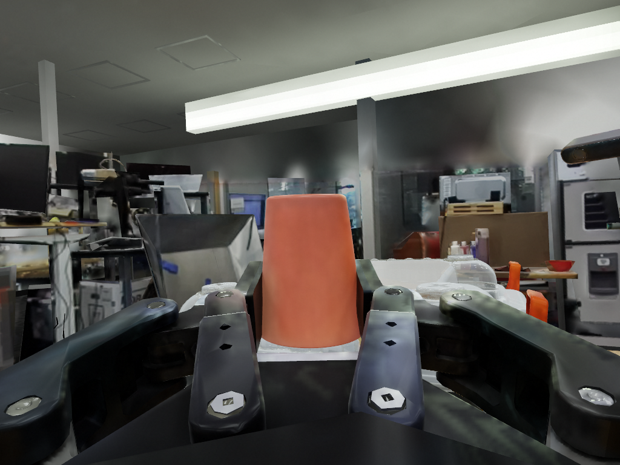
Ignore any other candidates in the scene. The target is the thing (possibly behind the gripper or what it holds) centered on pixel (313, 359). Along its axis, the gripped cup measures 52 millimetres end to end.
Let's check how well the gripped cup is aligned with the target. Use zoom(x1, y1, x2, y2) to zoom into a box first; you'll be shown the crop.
zoom(170, 160, 460, 450)
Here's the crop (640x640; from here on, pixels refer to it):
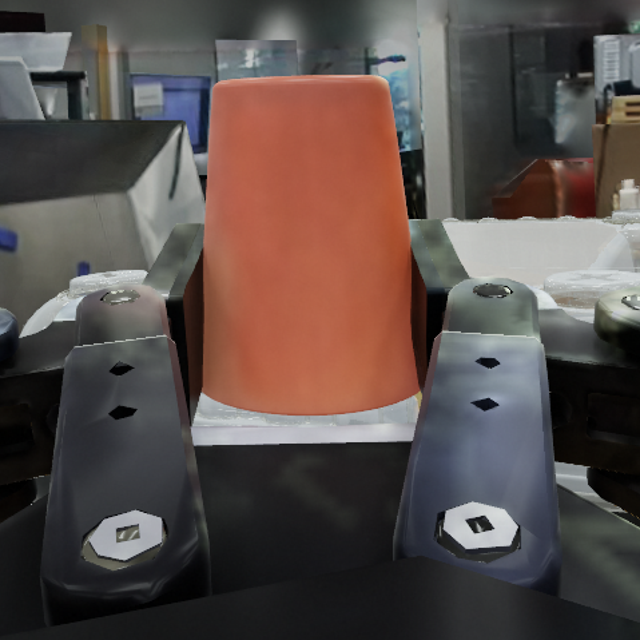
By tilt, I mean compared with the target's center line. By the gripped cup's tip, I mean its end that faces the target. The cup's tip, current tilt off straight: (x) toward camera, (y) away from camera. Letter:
y
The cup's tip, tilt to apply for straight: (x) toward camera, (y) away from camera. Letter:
x
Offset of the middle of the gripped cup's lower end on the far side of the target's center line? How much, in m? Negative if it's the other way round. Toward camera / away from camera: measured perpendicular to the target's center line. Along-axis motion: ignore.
0.0024
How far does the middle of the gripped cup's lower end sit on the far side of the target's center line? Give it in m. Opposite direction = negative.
0.0024
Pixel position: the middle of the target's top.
(315, 440)
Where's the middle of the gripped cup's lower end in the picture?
(312, 377)
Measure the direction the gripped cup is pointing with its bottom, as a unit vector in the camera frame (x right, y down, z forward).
[0.04, 1.00, 0.07]
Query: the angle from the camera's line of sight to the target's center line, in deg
71°
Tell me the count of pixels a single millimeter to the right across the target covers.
5.8
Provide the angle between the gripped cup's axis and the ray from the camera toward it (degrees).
72°
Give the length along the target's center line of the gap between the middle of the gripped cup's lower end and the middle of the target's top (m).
0.0102 m
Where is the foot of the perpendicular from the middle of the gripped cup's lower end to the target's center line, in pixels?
(313, 381)
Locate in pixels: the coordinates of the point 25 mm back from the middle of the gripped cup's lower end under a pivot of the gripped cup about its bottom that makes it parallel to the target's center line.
(305, 235)
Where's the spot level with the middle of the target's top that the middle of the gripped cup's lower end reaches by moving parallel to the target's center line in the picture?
(314, 435)
